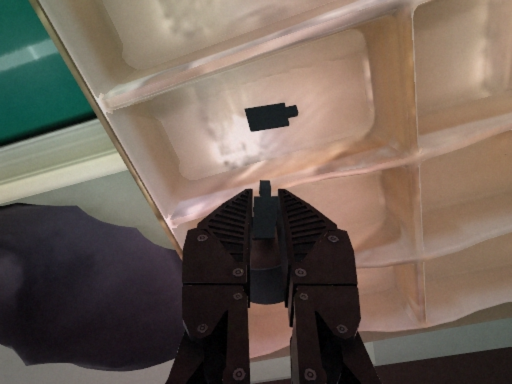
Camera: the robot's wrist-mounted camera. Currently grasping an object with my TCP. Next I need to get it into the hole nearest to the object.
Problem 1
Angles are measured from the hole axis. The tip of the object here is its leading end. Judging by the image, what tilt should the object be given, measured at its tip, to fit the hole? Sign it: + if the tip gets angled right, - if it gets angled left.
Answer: 10°
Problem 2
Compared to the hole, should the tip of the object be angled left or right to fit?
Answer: Right.
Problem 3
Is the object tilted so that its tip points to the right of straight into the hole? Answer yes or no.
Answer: no
